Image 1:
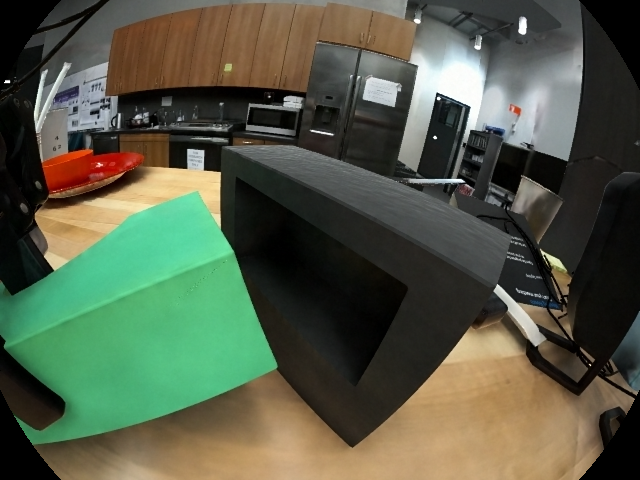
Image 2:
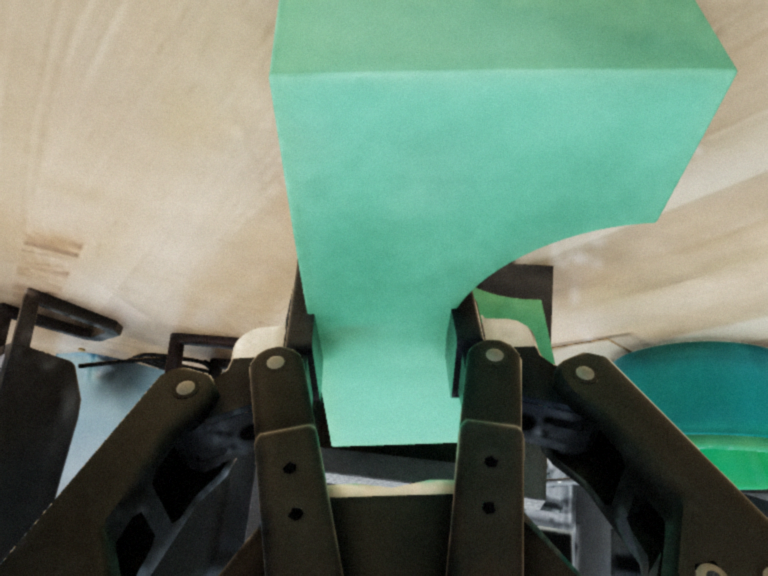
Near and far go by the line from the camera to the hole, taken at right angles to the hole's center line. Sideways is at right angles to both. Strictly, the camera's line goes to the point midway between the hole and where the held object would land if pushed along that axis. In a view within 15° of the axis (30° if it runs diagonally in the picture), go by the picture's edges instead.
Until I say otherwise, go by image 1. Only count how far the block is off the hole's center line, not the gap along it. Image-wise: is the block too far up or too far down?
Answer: Too far up

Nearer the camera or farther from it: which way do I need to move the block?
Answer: Nearer the camera.

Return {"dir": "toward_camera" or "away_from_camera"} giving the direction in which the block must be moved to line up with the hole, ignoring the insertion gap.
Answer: {"dir": "toward_camera"}

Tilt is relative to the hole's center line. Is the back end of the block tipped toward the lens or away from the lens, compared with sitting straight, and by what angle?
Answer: Away from the lens, 14.6°

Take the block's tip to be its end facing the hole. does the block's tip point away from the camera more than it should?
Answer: no

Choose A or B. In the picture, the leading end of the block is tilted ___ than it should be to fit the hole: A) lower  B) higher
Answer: B
